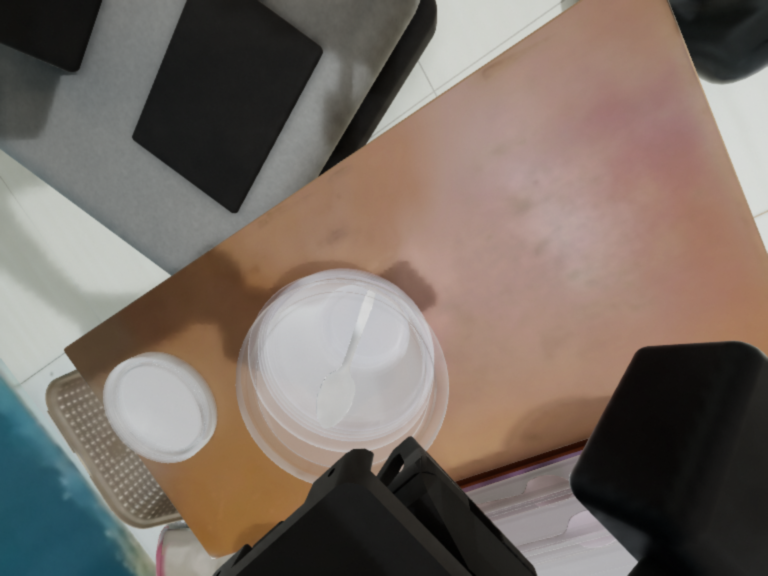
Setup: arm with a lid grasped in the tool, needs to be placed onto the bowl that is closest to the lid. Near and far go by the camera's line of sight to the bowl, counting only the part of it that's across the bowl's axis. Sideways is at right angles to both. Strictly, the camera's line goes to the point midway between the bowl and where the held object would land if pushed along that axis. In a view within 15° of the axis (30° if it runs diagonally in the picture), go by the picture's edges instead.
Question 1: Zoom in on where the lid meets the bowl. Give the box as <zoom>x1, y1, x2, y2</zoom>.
<zoom>150, 150, 490, 490</zoom>
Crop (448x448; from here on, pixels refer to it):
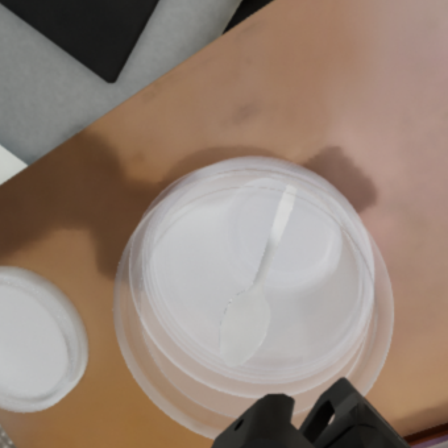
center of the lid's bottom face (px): [253, 306]
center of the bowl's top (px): [244, 289]
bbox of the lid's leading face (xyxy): [121, 169, 391, 436]
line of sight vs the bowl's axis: 32°
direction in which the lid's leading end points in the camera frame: [0.06, -0.08, 0.99]
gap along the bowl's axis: 9.8 mm
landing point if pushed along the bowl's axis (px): [259, 295]
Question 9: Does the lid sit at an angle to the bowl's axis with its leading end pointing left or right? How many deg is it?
left, 1°
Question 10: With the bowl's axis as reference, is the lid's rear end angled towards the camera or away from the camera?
towards
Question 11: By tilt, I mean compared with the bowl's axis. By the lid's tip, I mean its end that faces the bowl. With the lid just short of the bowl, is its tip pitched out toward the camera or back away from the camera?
Back away from the camera
